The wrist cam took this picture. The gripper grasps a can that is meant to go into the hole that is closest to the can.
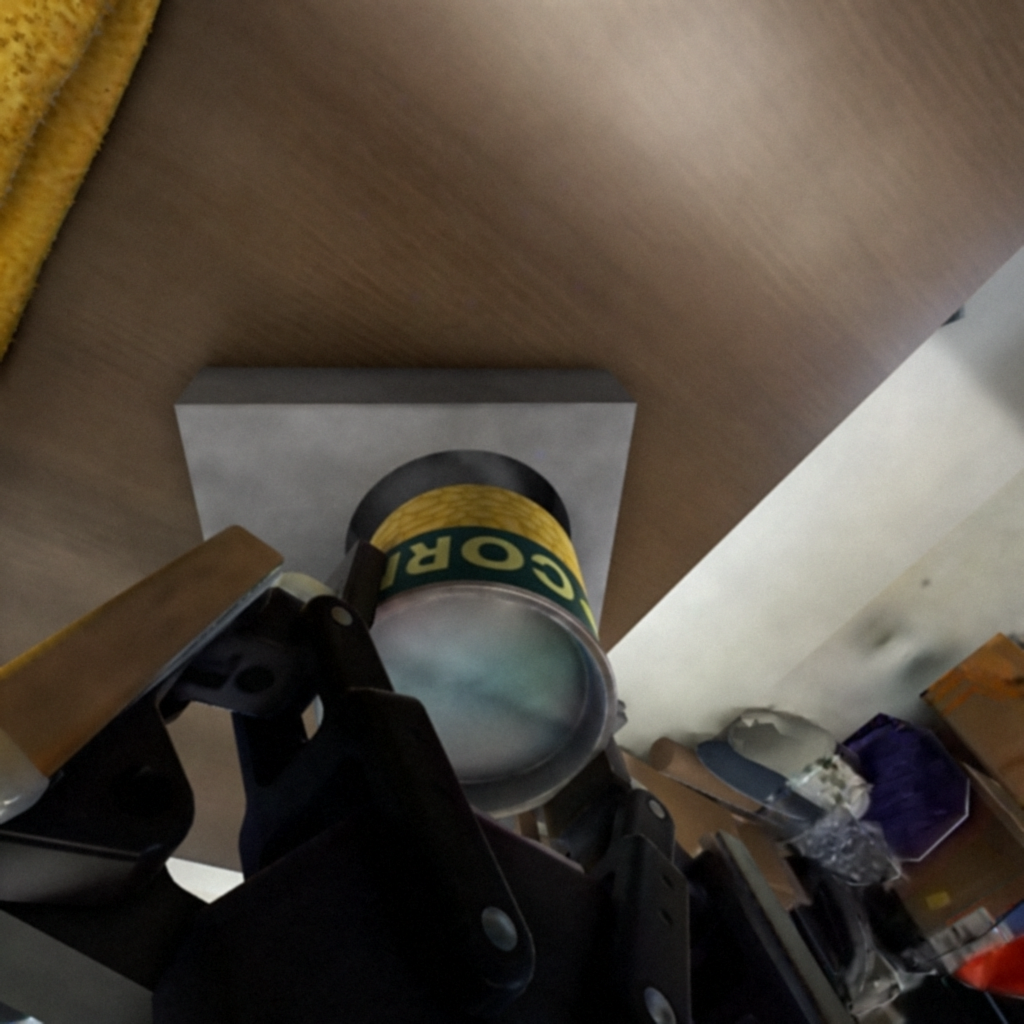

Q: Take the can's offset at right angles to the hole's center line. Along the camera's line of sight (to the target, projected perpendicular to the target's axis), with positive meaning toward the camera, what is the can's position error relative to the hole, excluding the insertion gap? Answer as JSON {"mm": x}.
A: {"mm": -7.1}
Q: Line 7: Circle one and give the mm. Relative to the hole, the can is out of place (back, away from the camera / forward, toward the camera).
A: Back, away from the camera, 7.1 mm
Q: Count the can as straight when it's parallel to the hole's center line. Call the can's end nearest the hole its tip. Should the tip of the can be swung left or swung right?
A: It should be swung left.
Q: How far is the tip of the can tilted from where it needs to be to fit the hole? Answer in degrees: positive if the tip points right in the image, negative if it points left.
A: +6.1°
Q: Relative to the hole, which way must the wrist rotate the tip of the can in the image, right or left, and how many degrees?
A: Left, 6.1 degrees
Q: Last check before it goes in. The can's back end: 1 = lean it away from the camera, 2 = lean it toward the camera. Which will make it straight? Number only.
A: 1
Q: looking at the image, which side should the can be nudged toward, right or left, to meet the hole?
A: left
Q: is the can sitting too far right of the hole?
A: yes
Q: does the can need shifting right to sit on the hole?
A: no
